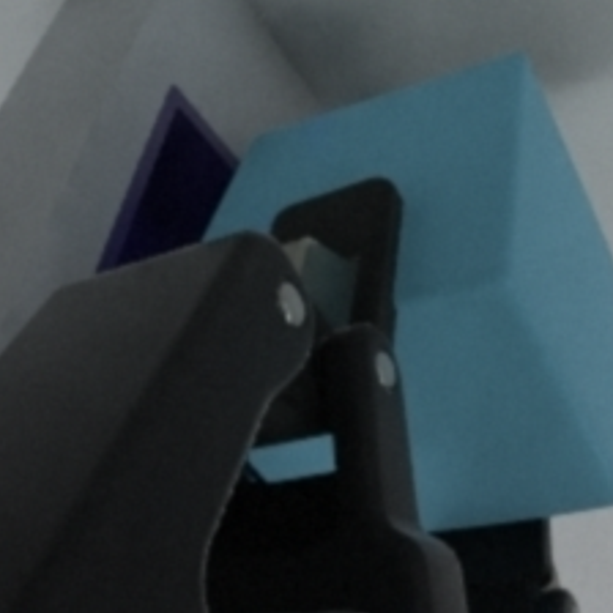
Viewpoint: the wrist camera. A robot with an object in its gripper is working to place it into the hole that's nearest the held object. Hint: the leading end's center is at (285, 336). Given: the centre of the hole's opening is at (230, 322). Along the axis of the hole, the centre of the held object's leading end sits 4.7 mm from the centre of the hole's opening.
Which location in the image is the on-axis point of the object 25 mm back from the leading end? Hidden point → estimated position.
(398, 314)
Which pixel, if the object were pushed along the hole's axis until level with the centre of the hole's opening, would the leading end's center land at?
(265, 339)
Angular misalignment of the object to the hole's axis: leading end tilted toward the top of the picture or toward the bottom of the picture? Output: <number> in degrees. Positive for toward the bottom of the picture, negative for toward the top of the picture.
0
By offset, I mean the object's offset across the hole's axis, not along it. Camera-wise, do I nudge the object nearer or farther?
nearer
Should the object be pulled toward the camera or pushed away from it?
pulled
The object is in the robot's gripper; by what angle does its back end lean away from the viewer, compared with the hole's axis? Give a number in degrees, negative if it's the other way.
1
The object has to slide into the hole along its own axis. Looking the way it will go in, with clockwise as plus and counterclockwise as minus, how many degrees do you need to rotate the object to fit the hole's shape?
-11°
